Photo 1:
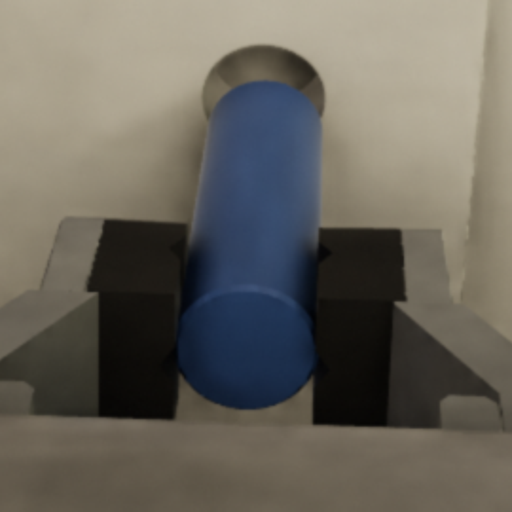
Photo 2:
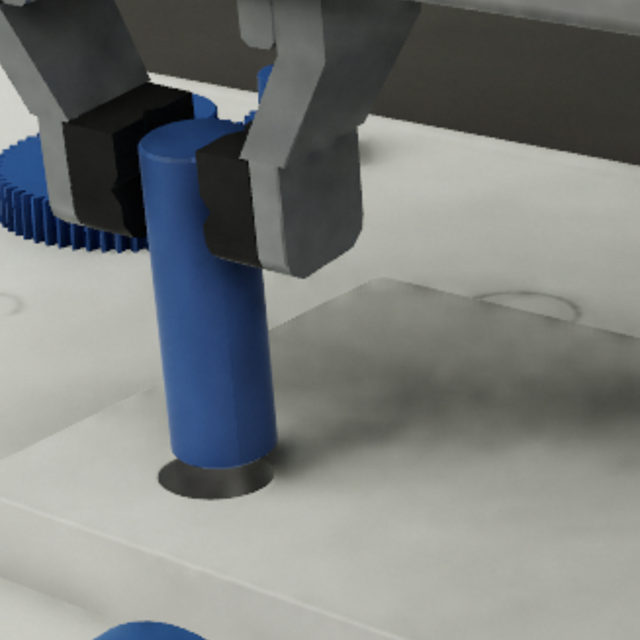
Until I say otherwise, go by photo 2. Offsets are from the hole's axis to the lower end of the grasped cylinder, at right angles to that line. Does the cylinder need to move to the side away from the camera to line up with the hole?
No

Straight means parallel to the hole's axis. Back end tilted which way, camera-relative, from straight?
Toward the camera.

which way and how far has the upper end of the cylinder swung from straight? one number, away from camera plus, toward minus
-4°

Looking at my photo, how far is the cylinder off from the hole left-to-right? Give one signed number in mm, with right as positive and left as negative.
+1.4 mm

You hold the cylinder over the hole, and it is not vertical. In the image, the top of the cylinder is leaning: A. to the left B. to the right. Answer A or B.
A
